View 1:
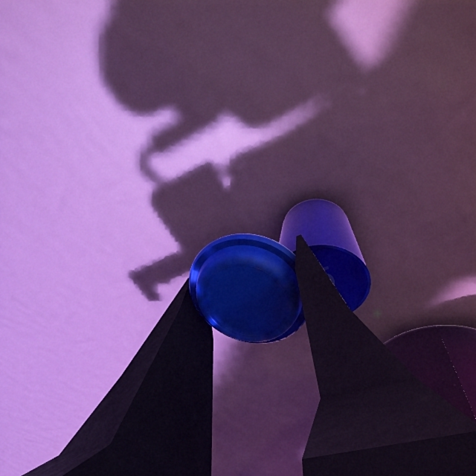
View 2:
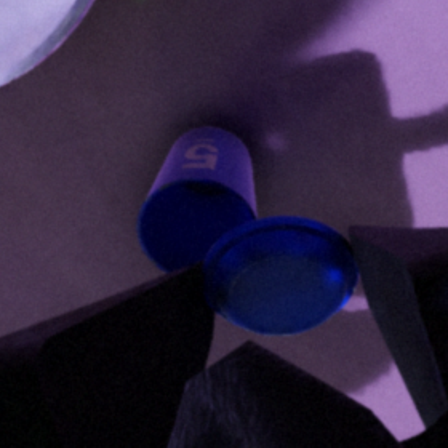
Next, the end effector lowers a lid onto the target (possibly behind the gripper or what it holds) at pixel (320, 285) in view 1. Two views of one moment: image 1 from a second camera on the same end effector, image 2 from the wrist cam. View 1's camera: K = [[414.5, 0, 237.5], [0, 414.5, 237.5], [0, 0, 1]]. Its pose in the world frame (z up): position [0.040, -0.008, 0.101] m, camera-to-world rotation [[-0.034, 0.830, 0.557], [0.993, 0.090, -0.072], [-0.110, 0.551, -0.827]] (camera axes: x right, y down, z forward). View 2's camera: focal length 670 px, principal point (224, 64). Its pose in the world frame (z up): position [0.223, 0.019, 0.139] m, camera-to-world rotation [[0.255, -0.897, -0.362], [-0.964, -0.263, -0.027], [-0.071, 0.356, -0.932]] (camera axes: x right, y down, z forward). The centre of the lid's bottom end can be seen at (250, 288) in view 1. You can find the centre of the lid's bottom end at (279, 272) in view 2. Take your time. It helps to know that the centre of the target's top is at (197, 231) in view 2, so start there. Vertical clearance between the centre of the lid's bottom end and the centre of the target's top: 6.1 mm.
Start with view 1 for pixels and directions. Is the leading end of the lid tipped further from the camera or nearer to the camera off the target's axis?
further
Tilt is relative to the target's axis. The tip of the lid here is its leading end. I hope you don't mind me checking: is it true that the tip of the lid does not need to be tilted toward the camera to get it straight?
No
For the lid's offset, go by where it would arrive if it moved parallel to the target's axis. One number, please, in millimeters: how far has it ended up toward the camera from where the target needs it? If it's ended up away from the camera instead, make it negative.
+2.7 mm
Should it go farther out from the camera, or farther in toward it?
Farther out from the camera, 2.7 mm.
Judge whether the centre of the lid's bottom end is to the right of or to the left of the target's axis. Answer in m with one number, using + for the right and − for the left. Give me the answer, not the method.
-0.0213
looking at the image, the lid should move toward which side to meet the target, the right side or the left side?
the right side
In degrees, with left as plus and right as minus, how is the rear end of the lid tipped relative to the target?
+7°
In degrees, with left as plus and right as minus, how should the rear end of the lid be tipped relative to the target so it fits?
-7°
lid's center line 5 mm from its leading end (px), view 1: (246, 298)
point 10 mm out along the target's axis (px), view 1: (321, 307)
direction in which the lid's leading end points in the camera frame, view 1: [0.24, -0.43, 0.87]
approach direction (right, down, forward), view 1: [0.11, -0.55, 0.83]
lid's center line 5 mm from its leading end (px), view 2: (281, 288)
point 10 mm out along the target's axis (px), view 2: (192, 256)
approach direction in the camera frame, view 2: [0.07, -0.36, 0.93]
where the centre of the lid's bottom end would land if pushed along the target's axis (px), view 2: (279, 256)
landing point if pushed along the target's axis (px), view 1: (251, 276)
